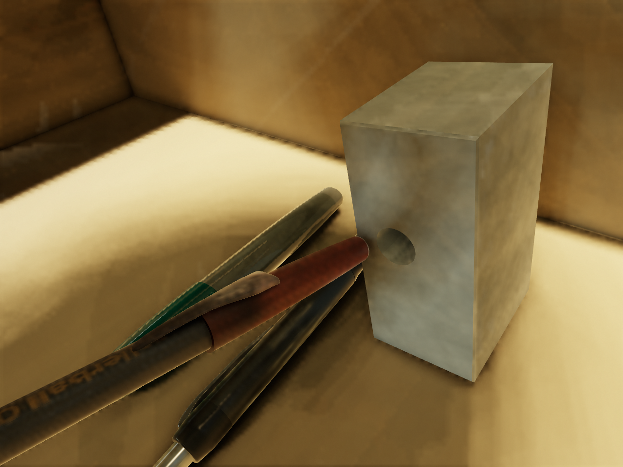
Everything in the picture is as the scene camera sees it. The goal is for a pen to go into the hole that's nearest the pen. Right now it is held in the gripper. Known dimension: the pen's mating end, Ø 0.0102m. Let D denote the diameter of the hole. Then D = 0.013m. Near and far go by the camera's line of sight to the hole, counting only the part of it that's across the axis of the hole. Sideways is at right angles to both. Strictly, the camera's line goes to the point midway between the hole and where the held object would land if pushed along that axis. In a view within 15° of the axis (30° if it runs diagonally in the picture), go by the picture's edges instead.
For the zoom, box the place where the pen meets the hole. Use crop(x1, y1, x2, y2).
crop(230, 170, 440, 380)
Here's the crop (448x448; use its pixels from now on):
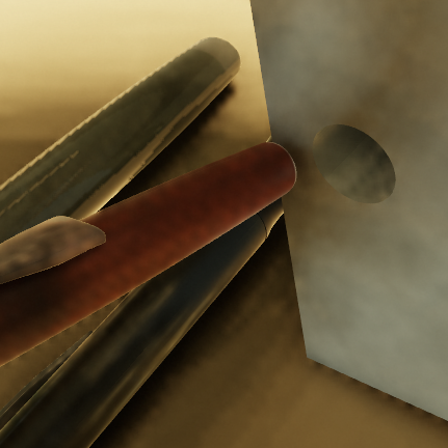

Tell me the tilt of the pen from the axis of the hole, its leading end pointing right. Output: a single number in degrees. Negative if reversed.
+11.8

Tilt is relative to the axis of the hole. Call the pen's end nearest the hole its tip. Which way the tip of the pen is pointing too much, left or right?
It points too much to the right.

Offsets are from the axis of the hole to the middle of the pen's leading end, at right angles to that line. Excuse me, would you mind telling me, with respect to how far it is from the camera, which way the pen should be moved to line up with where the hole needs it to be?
Nearer the camera

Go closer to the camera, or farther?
Closer.

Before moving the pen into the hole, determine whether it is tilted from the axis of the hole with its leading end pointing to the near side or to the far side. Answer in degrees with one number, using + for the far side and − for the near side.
+7.0
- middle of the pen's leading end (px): (277, 166)
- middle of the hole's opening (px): (352, 164)
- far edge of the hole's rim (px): (330, 185)
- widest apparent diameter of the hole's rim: 96 px
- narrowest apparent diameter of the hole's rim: 63 px
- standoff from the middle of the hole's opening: 3.9 mm
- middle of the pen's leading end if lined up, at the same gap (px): (337, 180)
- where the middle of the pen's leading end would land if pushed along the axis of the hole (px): (292, 151)
